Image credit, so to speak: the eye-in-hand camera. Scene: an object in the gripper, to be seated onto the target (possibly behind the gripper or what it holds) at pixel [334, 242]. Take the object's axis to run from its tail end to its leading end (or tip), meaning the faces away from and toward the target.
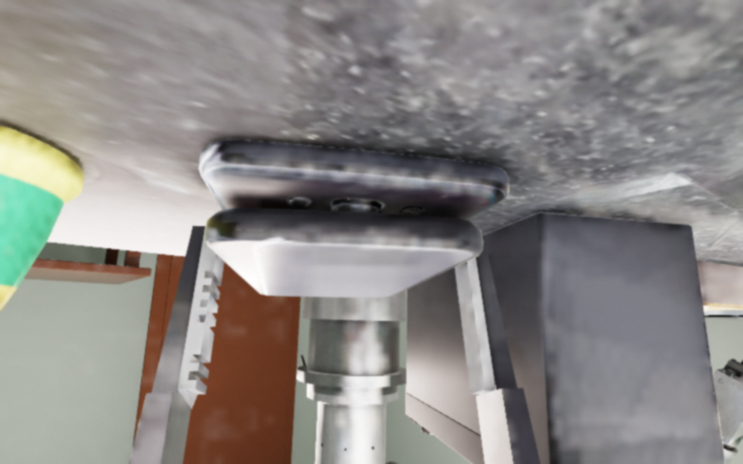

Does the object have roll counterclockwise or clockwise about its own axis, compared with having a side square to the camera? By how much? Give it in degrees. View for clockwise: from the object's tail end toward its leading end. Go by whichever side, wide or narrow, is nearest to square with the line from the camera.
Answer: Clockwise, 3 degrees
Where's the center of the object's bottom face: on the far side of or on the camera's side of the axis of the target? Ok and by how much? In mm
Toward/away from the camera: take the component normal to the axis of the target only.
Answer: Far side, 7.5 mm
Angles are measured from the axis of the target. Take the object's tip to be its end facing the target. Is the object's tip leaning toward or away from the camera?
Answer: It's leaning away from the camera.
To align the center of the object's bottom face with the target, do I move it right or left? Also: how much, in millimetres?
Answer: Left, 0.5 mm
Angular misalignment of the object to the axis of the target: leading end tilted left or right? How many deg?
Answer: Left, 1 degree
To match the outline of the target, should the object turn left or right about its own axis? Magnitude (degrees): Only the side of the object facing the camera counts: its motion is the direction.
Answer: Right, 2 degrees
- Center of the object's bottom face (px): (335, 259)
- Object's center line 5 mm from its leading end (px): (334, 271)
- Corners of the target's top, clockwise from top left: (199, 172), (515, 198), (383, 268), (255, 262)
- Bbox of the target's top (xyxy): [199, 172, 515, 268]
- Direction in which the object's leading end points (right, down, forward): [0.01, -0.97, 0.24]
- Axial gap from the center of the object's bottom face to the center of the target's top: 5.4 mm
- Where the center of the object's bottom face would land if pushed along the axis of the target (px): (335, 246)
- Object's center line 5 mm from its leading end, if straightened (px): (334, 271)
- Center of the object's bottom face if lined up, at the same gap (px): (333, 256)
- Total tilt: 2 degrees
